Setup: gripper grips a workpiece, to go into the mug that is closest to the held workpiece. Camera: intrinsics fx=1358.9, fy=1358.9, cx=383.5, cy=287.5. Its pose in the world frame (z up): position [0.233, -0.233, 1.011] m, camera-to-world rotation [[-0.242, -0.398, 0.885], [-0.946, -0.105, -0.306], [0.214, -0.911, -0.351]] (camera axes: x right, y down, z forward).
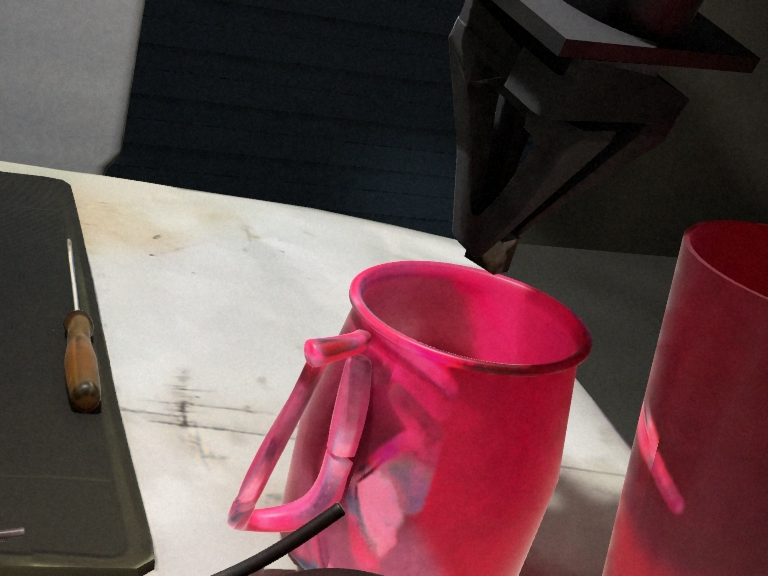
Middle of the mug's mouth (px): (471, 311)
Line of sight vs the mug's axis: 69°
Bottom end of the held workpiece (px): (486, 263)

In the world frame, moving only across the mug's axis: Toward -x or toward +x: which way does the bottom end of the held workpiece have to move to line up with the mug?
+x

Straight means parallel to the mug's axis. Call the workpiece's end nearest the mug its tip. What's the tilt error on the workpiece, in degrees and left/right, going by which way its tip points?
3° left

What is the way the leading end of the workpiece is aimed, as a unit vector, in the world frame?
[0.07, 0.03, -1.00]
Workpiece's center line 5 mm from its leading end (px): (491, 250)

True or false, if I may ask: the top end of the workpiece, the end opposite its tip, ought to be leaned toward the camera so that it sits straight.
False

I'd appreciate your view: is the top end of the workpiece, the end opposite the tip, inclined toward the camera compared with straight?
Yes

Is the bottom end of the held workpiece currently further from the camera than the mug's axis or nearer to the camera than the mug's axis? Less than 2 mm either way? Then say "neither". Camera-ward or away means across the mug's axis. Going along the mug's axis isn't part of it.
Nearer

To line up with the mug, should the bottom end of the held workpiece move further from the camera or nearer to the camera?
Further
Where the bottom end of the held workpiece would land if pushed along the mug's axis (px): (472, 318)

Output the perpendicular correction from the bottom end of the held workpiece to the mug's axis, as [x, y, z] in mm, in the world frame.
[6.9, -1.9, 0.0]
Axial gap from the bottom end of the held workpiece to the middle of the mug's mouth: 22.4 mm
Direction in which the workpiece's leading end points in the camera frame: [-0.26, 0.88, 0.40]
